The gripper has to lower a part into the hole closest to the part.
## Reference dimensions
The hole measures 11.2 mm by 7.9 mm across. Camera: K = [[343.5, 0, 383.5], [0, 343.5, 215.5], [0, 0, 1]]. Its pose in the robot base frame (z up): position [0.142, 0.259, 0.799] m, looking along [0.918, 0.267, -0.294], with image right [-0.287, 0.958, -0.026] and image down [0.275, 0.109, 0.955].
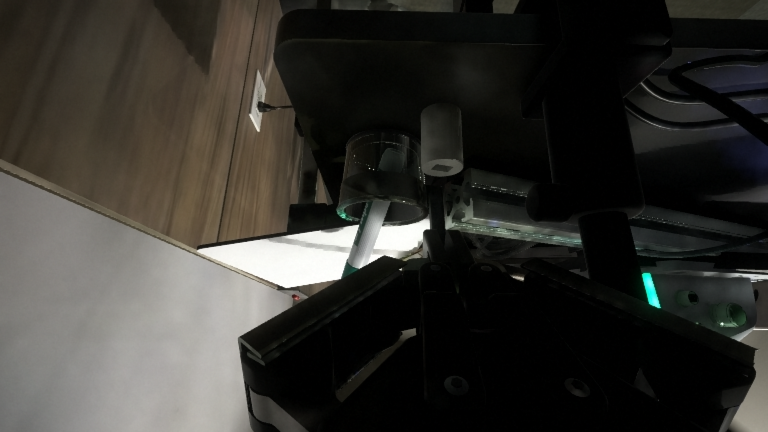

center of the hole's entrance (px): (442, 168)
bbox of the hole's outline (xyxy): [430, 164, 453, 172]
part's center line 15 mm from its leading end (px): (436, 209)
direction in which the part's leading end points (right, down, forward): [0.03, -0.86, 0.50]
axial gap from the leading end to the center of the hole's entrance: 13.7 mm
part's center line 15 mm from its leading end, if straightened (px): (435, 212)
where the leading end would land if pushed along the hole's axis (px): (434, 165)
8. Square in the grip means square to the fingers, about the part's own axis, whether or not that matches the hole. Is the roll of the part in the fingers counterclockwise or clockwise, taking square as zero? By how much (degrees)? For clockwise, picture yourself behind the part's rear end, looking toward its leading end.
Unclear from this view: probably between 31° clockwise and 5° counterclockwise. I'd look again from closer, or from another side.
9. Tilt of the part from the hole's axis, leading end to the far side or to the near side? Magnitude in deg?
13° to the far side
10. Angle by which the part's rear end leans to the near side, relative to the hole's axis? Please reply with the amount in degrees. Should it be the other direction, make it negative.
13
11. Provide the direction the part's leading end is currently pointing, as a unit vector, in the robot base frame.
[0.22, 0.07, -0.97]
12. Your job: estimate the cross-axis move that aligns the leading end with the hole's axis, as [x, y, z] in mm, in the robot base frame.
[1.6, 5.6, 0.0]
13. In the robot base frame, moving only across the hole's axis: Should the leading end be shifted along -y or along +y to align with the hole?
+y
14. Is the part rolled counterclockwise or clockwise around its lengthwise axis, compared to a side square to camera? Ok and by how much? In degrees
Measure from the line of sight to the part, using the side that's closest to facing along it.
Unclear from this view: somewhere between 33° clockwise and 2° counterclockwise. A closer look or another angle would help.
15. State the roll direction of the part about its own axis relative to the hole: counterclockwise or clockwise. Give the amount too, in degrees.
Hard to tell from this view: probably between 17° clockwise and 18° counterclockwise. I'd look again from closer, or from another side.
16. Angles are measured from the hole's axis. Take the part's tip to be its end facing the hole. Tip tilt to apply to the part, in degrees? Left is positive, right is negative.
-2°
